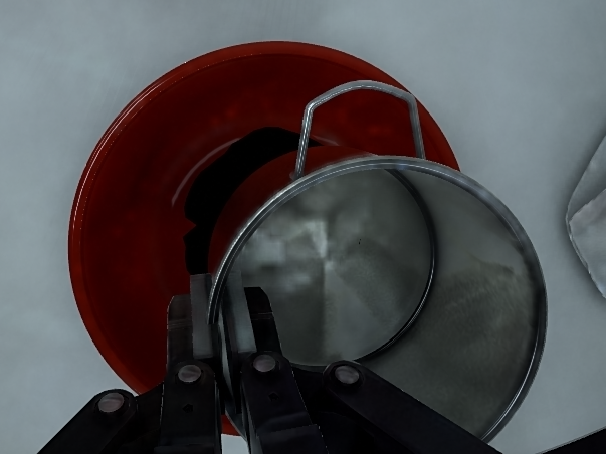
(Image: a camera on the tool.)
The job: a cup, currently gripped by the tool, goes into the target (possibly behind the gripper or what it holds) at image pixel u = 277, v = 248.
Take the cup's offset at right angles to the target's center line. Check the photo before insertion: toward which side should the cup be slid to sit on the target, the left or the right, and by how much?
The left, 16.3 mm

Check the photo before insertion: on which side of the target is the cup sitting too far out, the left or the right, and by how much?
The right, 16.3 mm

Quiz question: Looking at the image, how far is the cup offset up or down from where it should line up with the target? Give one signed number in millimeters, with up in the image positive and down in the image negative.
-2.5 mm

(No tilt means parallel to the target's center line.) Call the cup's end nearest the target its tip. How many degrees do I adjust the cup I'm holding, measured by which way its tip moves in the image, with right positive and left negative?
-2°

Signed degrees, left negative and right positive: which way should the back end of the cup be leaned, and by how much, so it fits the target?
+2°
